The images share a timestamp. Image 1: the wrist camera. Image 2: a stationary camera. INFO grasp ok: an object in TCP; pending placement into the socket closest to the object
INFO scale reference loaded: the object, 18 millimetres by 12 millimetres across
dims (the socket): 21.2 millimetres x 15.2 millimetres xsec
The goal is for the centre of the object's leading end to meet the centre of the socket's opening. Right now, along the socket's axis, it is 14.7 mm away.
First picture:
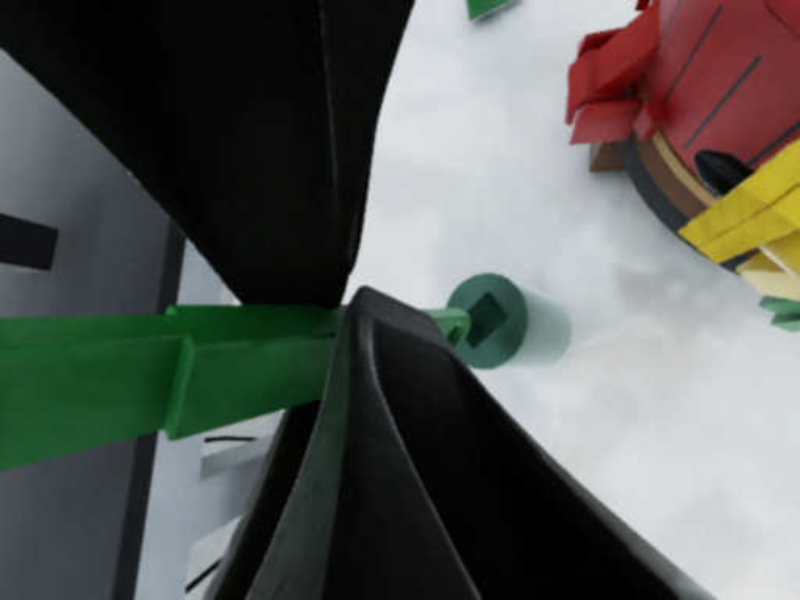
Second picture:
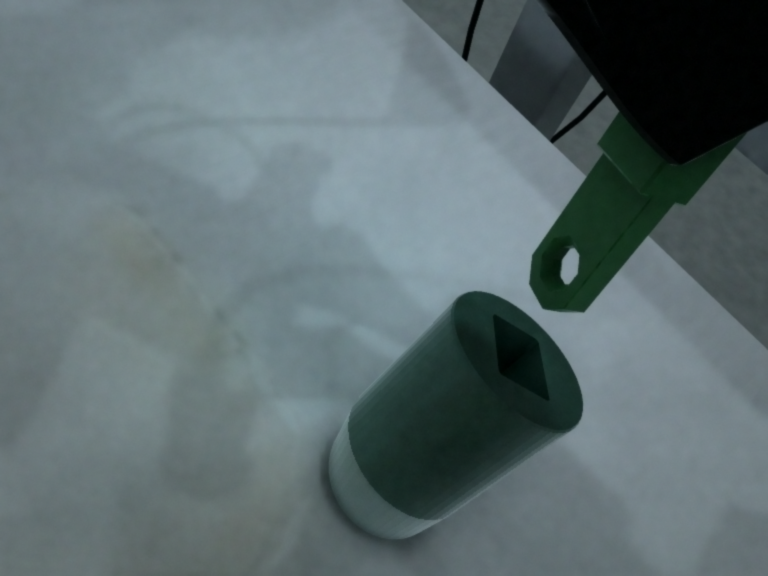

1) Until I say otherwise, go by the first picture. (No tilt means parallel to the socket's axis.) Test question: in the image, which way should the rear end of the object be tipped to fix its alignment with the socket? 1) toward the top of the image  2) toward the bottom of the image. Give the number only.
1

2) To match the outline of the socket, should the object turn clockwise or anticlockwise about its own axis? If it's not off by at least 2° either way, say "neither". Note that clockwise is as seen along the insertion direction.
clockwise

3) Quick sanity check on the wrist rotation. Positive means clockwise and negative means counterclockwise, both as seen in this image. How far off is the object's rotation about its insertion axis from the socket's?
-17°

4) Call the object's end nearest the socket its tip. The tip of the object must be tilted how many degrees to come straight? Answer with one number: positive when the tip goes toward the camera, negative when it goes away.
+9°

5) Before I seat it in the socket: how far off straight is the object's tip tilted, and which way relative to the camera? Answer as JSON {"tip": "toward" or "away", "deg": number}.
{"tip": "away", "deg": 9}

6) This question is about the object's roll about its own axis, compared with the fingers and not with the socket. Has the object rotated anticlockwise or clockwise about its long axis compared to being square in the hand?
anticlockwise

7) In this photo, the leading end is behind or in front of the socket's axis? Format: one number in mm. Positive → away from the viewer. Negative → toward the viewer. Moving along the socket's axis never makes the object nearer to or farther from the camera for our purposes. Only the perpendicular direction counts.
-1.4

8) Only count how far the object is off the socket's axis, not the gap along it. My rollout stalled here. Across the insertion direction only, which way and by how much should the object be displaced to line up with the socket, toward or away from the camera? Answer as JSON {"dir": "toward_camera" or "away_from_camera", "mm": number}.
{"dir": "away_from_camera", "mm": 1.4}

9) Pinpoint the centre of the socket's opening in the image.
(480, 320)

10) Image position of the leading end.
(460, 331)

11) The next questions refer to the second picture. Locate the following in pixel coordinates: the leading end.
(545, 298)

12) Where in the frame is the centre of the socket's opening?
(520, 355)

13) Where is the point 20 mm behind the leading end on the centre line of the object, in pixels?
(596, 230)

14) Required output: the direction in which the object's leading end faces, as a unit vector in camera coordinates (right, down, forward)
[-0.38, 0.72, 0.59]

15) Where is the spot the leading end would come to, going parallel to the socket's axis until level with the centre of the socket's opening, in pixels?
(502, 336)

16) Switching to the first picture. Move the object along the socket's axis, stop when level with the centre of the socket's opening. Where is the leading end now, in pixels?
(481, 334)

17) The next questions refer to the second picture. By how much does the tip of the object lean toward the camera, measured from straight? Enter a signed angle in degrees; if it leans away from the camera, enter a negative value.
-7°

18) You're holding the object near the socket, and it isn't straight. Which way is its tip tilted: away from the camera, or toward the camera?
away

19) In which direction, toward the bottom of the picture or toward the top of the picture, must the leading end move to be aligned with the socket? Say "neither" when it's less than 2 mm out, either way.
down

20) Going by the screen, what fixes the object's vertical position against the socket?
Bring it lower
